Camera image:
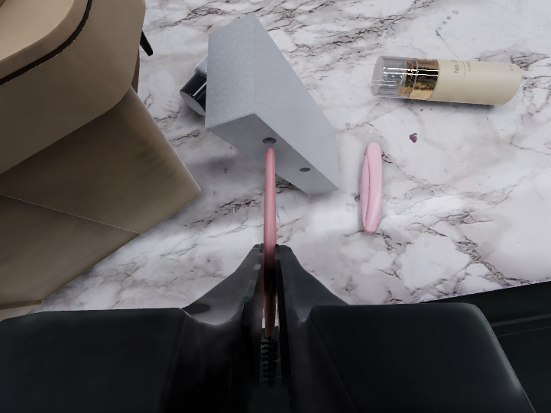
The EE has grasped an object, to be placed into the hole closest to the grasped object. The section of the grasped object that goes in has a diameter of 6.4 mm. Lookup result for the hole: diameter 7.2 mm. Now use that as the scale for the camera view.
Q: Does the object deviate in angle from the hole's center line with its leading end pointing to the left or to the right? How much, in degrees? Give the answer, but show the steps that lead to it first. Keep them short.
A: Leading end at (270, 148)
50 mm back along its center line: (269, 241)
If it were straight, that would be at (272, 240)
The difference has a component of 2.3 px to the left
At about 1.98 px/mm, that's 2.3 / 1.98 = 1.2 mm
Its tail end leans asin(1.2 / 50) = 1° that way, so its leading end points to the right
So: Right, 1°
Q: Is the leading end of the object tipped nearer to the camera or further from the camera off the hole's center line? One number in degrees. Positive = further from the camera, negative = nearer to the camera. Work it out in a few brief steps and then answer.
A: If it were straight, the object would be seen about 64° from end-on
It's seen about 68° from end-on
Its tail end leans 68 - 64 = 4° further from the camera, so its leading end points nearer to the camera
So: -4
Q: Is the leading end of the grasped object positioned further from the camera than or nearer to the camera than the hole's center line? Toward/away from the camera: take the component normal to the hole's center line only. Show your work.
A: Leading end at (270, 148), hole at (269, 140)
Gap along the axis ≈ 1.5 mm
Pushed straight in, it lands at (270, 146)
Its miss has a component of 5.5 px further from the camera
Scale that way ≈ 0.86 px/mm
Offset = 5.5 / 0.86 = 6.4 mm
So: Further
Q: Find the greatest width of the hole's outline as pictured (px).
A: 14 px
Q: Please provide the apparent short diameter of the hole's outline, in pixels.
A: 6 px
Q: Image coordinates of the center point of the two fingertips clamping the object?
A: (269, 243)
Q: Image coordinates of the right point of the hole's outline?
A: (276, 140)
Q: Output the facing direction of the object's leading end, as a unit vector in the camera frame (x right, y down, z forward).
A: [-0.01, -0.98, 0.18]
